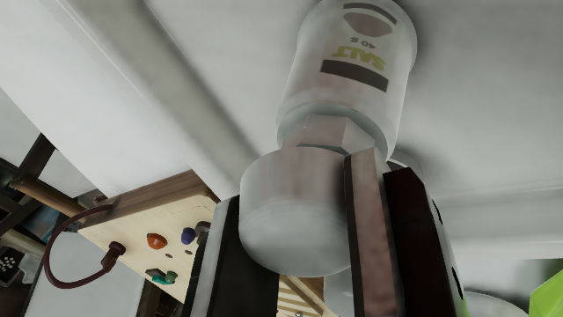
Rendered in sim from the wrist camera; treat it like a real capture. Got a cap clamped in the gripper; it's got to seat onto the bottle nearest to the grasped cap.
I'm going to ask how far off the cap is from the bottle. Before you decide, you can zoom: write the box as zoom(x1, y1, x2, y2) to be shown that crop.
zoom(190, 0, 450, 260)
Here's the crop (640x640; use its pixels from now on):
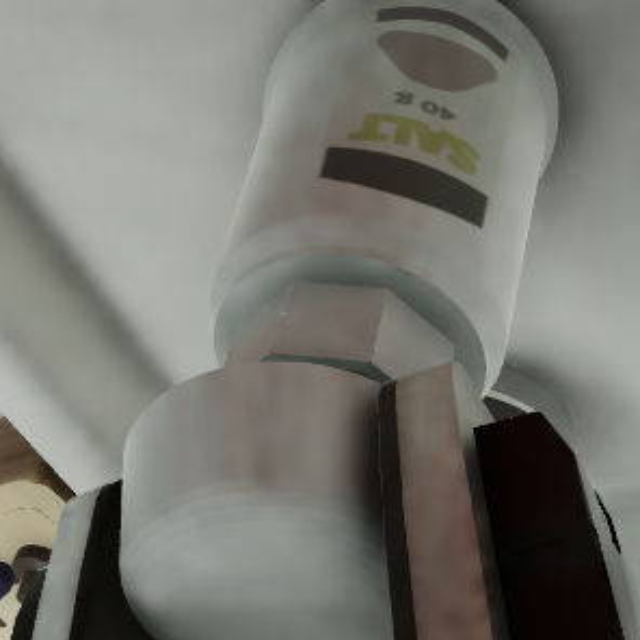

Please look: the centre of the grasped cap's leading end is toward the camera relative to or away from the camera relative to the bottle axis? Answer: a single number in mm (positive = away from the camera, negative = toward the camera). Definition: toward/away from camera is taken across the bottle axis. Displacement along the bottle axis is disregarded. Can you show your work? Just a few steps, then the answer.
Leading end at (283, 478), bottle at (326, 438)
Gap along the axis ≈ 9.8 mm
Pushed straight on, it lands at (303, 407)
Its miss has a component of 23.7 px toward the camera
Scale that way ≈ 6.01 px/mm
Offset = 23.7 / 6.01 = 3.9 mm
Answer: -3.9

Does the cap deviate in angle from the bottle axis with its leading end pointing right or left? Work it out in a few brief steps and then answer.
Leading end at (283, 478)
10 mm back along its center line: (279, 562)
If it were straight, that would be at (259, 562)
The difference has a component of 19.1 px right
At about 10.83 px/mm, that's 19.1 / 10.83 = 1.8 mm
Its back end leans asin(1.8 / 10) = 10° that way, so its leading end points left
Answer: left

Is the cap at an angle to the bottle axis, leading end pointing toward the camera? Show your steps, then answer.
Leading end at (283, 478)
10 mm back along its center line: (279, 562)
If it were straight, that would be at (259, 562)
The difference has a component of 3.2 px toward the camera
At about 5.75 px/mm, that's 3.2 / 5.75 = 0.6 mm
Its back end leans asin(0.6 / 10) = 3° that way, so its leading end points away from the camera
Answer: no
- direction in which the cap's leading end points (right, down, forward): [0.08, -0.71, 0.70]
